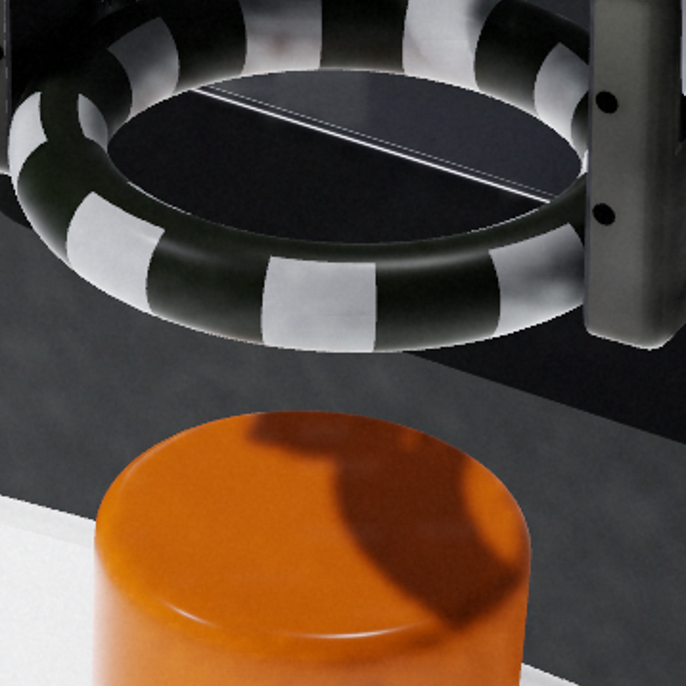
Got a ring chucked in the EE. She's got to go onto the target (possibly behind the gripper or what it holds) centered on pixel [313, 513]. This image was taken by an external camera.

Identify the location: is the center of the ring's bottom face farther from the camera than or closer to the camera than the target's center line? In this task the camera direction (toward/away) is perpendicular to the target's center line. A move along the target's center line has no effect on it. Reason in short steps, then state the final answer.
Lower end at (343, 200), target at (313, 513)
Gap along the axis ≈ 32.8 mm
Pushed straight on, it lands at (325, 504)
Its miss has a component of 10.2 px farther from the camera
Scale that way ≈ 6.02 px/mm
Offset = 10.2 / 6.02 = 1.7 mm
Final answer: Farther

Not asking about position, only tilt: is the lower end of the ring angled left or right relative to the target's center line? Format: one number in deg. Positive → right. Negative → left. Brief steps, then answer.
Lower end at (343, 200)
10 mm back along its center line: (346, 102)
If it were straight, that would be at (348, 104)
The difference has a component of 1.9 px left
At about 11.23 px/mm, that's 1.9 / 11.23 = 0.2 mm
Its back end leans asin(0.2 / 10) = 1° that way, so its lower end points right
Final answer: 1

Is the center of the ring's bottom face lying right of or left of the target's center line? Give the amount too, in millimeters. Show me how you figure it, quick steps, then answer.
Lower end at (343, 200), target at (313, 513)
Gap along the axis ≈ 32.8 mm
Pushed straight on, it lands at (325, 504)
Its miss has a component of 11.2 px right
Scale that way ≈ 10.85 px/mm
Offset = 11.2 / 10.85 = 1.0 mm
Final answer: Right, 1.0 mm

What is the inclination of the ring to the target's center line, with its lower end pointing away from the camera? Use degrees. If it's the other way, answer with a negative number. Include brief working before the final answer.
If it were straight, the ring would be seen about 59° from end-on
It's seen about 61° from end-on
Its back end leans 61 - 59 = 2° farther from the camera, so its lower end points closer to the camera
Final answer: -2
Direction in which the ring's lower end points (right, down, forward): [-0.04, 0.86, 0.50]
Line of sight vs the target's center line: 56°
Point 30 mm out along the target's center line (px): (329, 235)
